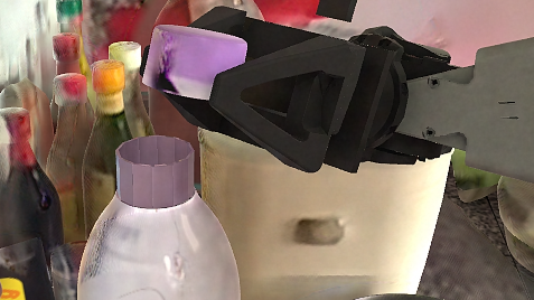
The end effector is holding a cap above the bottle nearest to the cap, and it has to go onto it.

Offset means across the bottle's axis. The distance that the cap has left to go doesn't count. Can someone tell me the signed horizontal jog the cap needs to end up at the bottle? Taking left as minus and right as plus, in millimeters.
-18.6 mm

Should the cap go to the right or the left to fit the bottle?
It should go to the left.

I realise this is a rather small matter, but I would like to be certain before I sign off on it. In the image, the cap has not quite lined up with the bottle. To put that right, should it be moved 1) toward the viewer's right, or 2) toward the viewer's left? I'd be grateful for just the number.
2

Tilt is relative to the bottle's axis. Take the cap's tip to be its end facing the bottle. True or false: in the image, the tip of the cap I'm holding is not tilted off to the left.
False

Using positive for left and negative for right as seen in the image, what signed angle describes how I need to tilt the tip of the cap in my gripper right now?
-11°

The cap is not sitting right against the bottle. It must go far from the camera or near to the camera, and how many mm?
Far from the camera, by 20.8 mm.

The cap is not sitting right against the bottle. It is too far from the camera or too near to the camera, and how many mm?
Too near to the camera, by 20.8 mm.

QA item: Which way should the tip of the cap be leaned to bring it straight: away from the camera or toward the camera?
The tip should be leaned 11° away from the camera.

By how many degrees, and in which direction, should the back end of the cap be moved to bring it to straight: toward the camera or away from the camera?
11°, toward the camera
